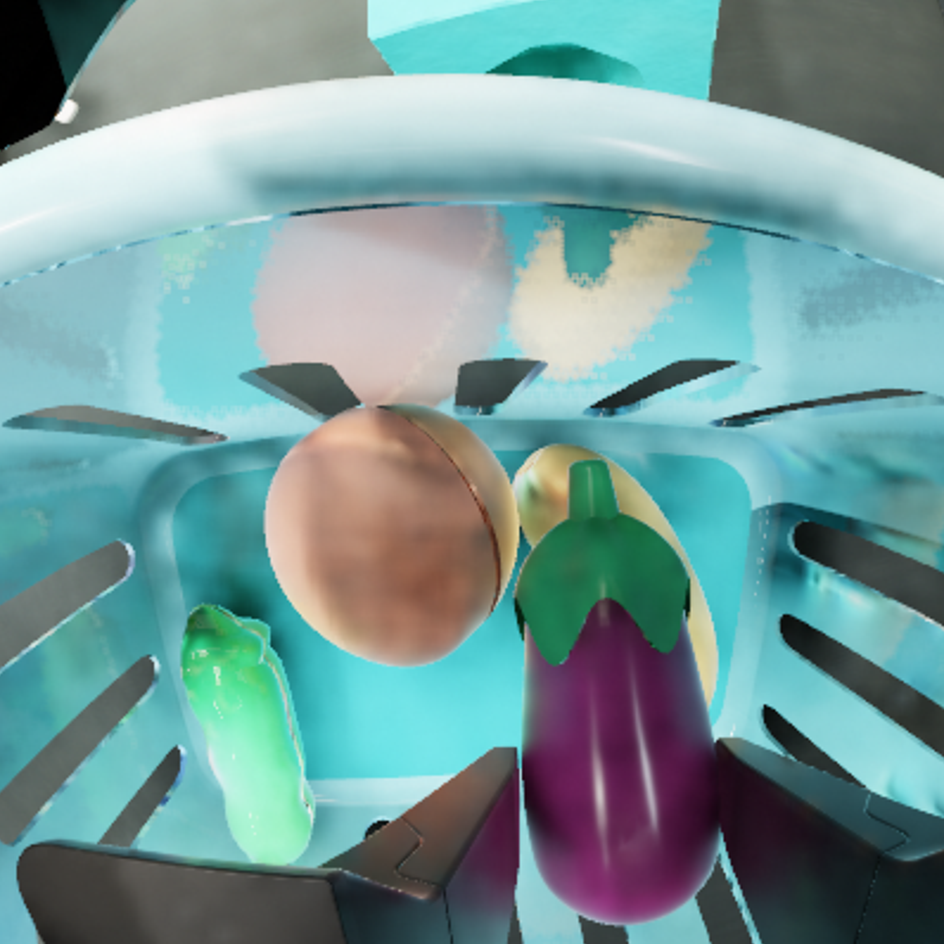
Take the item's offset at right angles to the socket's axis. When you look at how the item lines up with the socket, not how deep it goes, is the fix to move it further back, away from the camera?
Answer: No
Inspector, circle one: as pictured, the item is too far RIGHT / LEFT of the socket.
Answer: Left
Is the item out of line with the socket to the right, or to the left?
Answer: left
